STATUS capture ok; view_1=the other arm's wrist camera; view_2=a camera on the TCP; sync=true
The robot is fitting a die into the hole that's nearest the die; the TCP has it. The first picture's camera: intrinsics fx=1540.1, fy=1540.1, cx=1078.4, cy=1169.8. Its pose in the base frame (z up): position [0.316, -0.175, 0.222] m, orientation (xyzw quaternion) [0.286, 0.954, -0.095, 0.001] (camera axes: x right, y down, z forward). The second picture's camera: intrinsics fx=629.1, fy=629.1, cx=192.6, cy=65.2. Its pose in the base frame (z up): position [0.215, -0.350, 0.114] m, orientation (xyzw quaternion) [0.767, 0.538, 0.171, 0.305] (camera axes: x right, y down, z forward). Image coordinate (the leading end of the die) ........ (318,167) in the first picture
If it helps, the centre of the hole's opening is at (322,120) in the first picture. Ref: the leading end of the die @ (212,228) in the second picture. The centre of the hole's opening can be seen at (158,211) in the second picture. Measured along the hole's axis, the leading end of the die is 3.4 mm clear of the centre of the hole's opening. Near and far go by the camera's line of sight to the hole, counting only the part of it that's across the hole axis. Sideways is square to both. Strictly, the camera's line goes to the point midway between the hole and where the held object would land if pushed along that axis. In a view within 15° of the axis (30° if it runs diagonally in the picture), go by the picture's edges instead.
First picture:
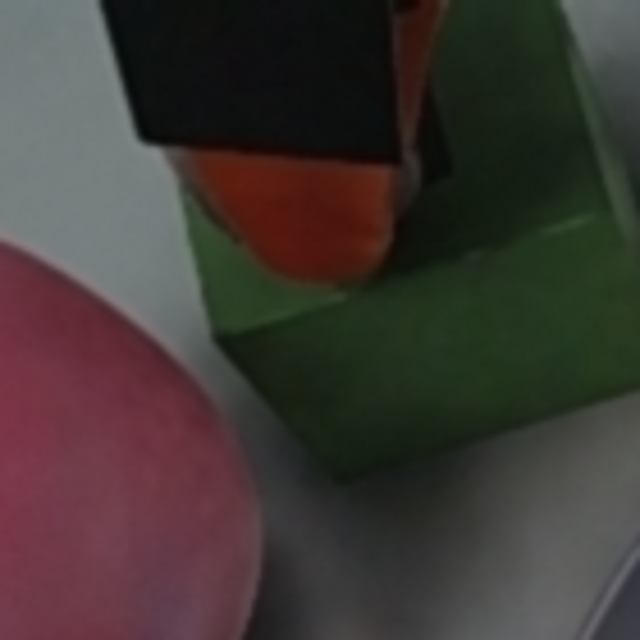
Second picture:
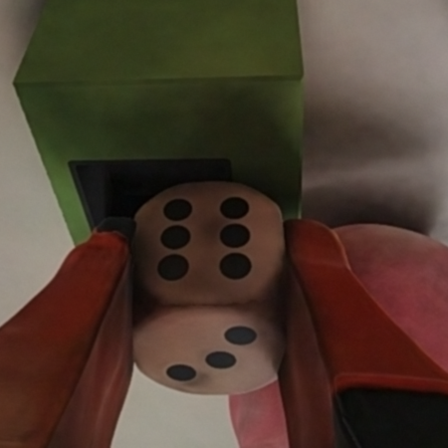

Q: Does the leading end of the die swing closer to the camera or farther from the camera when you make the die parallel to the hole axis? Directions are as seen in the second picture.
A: closer
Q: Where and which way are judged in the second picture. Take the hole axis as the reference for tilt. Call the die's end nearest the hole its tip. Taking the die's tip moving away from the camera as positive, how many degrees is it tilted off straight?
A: 5°
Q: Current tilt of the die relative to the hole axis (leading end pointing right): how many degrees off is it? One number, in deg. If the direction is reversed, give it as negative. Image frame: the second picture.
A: -1
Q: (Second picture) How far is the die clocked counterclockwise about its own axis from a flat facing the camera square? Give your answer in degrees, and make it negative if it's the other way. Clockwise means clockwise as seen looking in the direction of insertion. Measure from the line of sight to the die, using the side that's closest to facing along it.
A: +5
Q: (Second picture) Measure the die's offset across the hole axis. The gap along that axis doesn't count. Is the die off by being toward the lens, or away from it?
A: Toward the lens, 0.7 mm.
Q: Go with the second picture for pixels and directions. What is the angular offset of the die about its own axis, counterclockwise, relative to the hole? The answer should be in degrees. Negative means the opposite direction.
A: 0
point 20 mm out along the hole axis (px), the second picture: (147,300)
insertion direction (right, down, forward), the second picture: [0.07, -0.65, 0.76]
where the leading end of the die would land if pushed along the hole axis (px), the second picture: (213,214)
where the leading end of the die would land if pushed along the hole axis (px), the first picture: (330,186)
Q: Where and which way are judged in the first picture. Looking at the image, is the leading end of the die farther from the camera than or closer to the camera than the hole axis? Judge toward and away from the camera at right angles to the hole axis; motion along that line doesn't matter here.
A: closer
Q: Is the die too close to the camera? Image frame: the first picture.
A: Yes.
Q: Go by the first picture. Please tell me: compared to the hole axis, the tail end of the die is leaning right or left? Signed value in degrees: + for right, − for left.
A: +4
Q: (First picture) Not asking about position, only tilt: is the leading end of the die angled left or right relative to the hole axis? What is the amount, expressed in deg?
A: left, 4°
